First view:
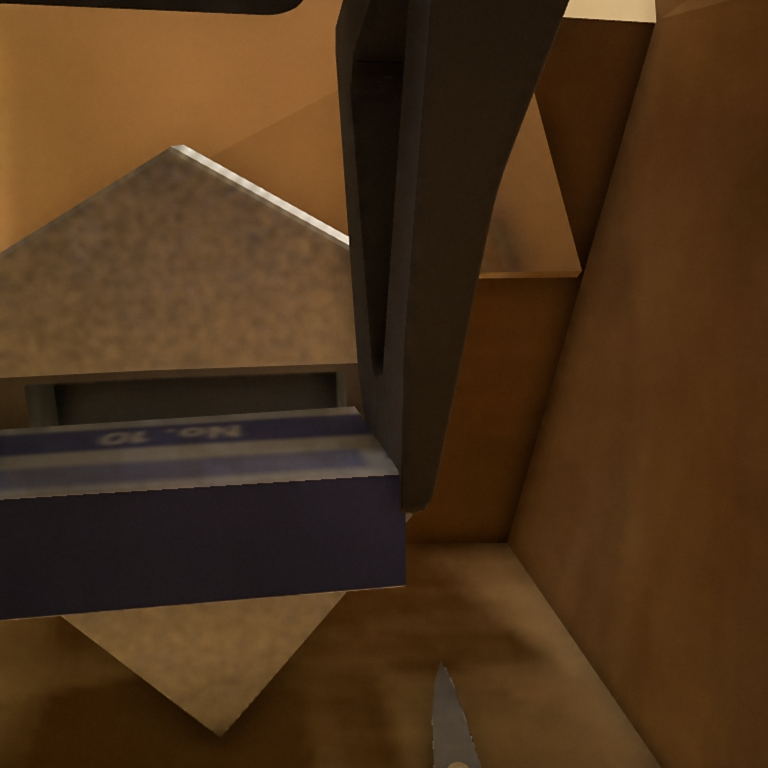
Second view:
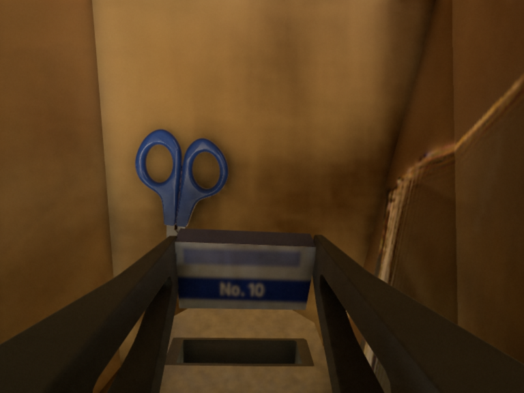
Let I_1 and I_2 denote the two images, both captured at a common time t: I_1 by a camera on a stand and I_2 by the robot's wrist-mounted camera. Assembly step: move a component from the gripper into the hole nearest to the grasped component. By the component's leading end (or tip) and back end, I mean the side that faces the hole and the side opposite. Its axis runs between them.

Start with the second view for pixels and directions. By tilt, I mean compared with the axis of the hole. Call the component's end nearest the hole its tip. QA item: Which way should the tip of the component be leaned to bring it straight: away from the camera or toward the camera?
The tip should be leaned 4° toward the camera.
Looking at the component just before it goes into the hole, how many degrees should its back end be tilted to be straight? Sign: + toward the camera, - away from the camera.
-4°
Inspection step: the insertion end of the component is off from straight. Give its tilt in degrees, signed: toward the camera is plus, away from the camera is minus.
-4°
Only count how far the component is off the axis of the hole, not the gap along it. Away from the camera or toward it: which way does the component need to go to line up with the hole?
away
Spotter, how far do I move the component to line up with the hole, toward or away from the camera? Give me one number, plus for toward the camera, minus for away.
-3.2 mm
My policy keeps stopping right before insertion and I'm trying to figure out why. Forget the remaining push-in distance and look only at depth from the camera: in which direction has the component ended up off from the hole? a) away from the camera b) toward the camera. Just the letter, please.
b
